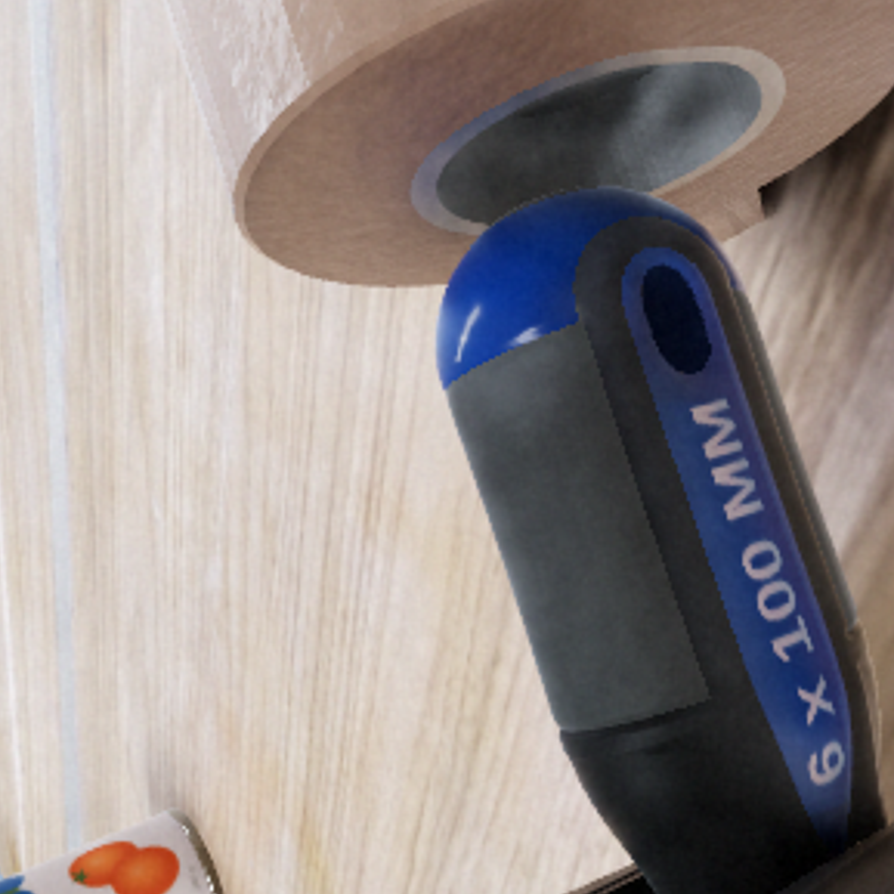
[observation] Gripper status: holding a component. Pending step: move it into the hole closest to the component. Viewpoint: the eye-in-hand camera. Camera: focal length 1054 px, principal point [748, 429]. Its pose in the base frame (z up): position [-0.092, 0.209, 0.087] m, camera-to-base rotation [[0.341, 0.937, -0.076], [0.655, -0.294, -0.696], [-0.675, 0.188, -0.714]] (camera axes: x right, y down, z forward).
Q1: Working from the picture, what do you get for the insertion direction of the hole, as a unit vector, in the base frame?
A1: [-1.00, 0.00, 0.00]
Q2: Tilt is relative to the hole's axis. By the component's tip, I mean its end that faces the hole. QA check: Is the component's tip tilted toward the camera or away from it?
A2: The tip is tilted 1.6° toward the camera.
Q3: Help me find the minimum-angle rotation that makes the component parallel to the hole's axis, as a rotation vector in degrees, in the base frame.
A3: [0, -1, 2]
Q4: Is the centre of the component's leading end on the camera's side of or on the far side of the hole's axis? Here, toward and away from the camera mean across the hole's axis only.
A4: Far side
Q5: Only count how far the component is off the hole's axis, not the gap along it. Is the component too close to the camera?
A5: No.
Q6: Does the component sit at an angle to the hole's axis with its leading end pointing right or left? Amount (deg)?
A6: 0.6° right
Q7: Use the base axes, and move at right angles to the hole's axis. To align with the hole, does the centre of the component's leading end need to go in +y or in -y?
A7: +y
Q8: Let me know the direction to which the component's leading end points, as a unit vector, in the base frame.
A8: [-1.00, 0.03, 0.01]
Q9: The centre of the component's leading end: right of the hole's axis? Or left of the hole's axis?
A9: Left
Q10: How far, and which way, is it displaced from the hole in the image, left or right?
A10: 7.1 mm left
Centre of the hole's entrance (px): [604, 152]
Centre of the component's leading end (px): [552, 207]
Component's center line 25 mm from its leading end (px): [627, 425]
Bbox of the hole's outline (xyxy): [437, 61, 761, 225]
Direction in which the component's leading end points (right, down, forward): [-0.33, -0.94, 0.05]
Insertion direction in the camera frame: [-0.34, -0.94, 0.08]
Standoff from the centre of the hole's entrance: 1.6 mm
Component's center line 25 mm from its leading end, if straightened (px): [629, 424]
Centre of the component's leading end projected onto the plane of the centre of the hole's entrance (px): [547, 193]
